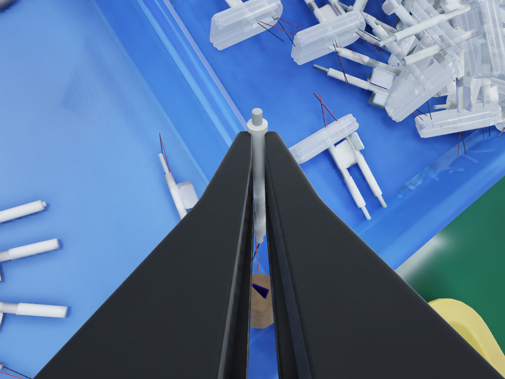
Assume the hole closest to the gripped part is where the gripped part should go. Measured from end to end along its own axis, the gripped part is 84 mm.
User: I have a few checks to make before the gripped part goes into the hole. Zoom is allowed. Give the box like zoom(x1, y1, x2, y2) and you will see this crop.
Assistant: zoom(210, 210, 310, 310)
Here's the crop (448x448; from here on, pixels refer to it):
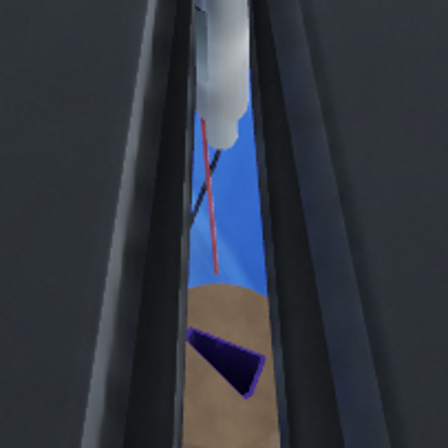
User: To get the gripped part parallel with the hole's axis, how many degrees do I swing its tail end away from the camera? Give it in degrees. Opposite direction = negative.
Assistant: 0.9
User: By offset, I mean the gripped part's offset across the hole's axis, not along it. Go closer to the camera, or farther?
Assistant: Closer.
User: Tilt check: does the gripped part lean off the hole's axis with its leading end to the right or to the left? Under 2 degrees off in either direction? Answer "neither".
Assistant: neither
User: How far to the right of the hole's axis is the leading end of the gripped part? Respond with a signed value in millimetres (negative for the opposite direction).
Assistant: -1.6
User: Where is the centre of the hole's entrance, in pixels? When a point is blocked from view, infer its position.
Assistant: (218, 362)
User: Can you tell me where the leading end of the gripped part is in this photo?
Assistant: (197, 265)
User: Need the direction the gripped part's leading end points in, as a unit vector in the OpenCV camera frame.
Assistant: [0.03, 0.64, 0.77]
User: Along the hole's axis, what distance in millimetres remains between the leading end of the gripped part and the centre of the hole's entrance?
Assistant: 2.8 mm
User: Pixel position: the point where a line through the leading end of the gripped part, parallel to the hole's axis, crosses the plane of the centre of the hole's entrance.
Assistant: (197, 279)
